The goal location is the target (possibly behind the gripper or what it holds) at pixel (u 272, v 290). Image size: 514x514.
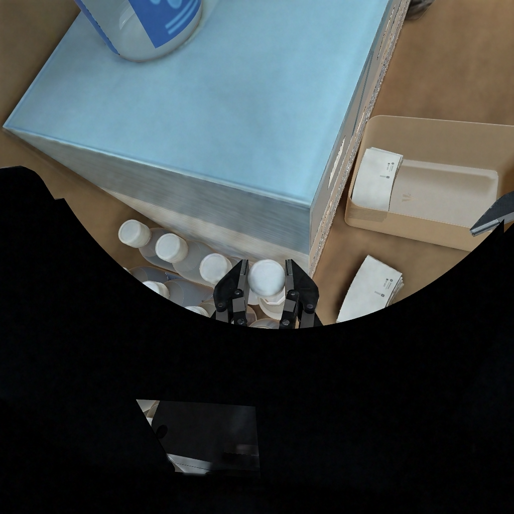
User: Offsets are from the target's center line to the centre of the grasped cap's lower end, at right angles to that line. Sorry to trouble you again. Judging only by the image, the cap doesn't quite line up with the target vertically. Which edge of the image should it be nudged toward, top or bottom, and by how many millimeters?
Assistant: Bottom, 6.2 mm

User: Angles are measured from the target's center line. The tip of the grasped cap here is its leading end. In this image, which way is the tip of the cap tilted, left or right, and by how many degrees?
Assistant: Left, 8 degrees

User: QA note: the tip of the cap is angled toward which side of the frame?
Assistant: Left

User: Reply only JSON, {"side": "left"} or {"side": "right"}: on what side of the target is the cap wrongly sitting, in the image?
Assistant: {"side": "left"}

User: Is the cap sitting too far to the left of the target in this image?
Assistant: Yes
